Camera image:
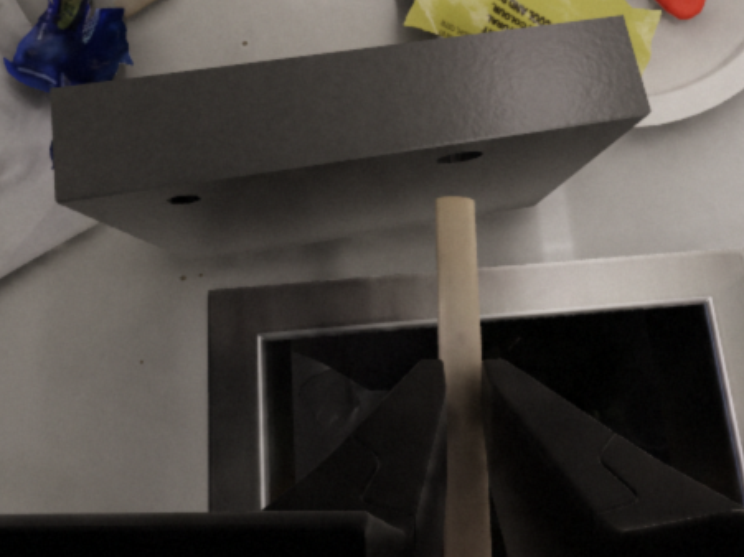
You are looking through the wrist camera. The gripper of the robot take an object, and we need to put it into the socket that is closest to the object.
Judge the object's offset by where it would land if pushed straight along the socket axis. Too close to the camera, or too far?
Too close.
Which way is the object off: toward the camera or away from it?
Toward the camera, 4.0 mm.
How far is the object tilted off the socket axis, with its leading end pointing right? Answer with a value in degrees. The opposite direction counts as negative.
+9
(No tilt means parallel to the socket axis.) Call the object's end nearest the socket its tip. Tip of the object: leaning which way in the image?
Right
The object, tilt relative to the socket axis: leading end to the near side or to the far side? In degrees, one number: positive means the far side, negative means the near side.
+10
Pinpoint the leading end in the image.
(454, 200)
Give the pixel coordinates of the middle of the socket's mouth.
(459, 157)
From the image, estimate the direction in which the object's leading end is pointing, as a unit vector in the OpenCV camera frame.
[-0.01, -0.93, 0.36]
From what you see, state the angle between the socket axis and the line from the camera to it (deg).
74 degrees
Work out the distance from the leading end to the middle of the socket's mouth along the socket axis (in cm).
1.01 cm
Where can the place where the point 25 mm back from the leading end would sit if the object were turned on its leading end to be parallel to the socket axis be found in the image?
(478, 320)
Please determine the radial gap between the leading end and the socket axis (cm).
0.49 cm
